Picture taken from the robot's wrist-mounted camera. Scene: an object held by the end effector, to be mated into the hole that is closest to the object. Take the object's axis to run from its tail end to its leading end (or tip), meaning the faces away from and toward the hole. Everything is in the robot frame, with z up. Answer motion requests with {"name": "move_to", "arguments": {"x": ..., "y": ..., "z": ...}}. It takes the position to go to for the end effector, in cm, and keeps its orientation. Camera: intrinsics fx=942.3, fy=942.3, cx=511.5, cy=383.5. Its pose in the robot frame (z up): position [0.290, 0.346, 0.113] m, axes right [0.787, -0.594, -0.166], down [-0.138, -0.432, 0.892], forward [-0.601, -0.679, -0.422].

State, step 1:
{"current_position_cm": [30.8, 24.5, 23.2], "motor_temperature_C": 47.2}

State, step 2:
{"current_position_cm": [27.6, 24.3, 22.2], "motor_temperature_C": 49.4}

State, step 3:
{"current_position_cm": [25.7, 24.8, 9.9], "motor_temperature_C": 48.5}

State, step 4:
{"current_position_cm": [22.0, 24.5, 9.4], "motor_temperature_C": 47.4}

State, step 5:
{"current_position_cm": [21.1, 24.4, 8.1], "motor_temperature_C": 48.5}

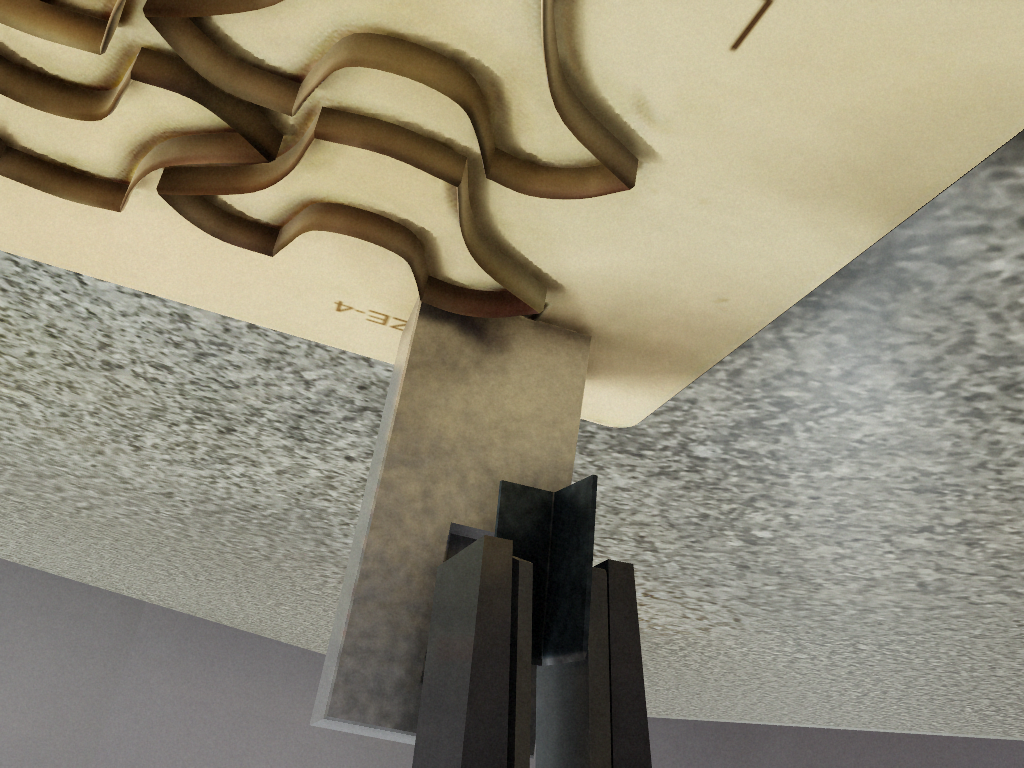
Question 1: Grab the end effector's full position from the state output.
[21.1, 24.4, 8.1]
